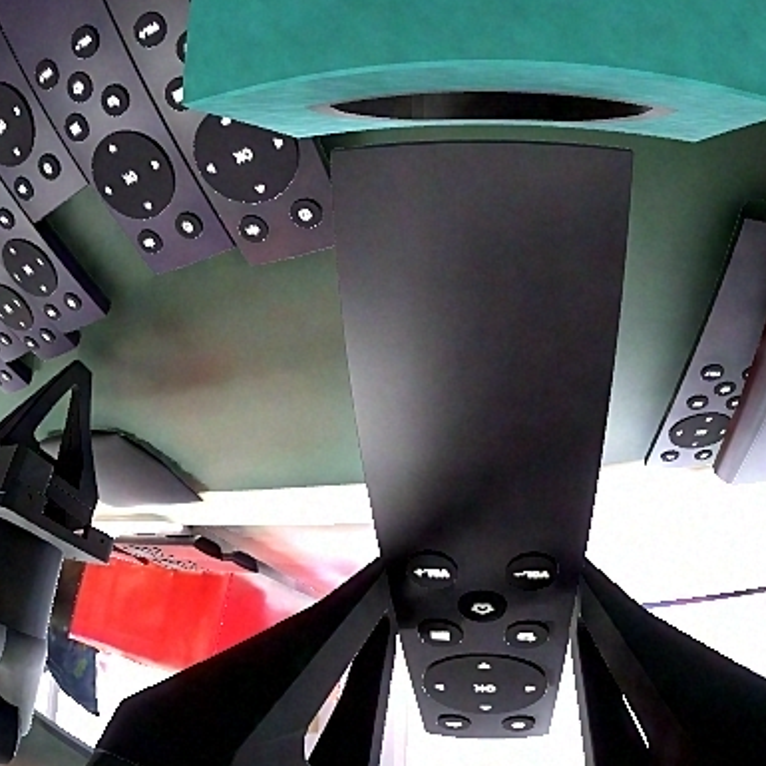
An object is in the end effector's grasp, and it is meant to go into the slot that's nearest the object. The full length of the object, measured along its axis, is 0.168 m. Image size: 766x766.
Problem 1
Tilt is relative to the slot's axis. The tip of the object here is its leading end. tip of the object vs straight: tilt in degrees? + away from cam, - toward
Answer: -5°
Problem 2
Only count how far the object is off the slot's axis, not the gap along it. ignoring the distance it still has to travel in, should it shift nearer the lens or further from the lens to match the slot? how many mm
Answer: further from the lens, 2.7 mm
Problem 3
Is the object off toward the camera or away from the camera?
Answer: toward the camera
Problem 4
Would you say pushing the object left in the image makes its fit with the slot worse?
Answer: Yes
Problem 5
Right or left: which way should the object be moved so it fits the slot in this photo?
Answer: right
